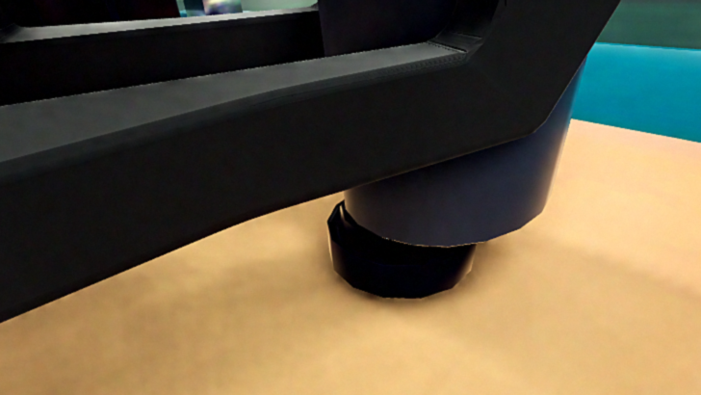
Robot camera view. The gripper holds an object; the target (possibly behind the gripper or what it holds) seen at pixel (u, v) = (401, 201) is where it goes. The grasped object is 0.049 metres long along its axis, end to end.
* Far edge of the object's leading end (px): (440, 144)
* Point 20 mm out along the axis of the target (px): (408, 70)
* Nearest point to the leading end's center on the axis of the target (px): (401, 192)
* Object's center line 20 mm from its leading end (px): (445, 53)
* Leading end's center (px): (438, 189)
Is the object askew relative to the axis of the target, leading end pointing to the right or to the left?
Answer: Right
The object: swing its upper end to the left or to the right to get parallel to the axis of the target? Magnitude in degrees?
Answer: Right, 4°
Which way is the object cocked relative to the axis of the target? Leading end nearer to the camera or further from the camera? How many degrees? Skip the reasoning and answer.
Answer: Further, 2°
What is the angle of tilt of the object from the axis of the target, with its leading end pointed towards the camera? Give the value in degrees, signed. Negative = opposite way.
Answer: -2
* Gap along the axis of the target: 1.6 mm
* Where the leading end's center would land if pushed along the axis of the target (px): (437, 198)
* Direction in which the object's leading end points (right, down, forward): [0.21, 0.72, 0.66]
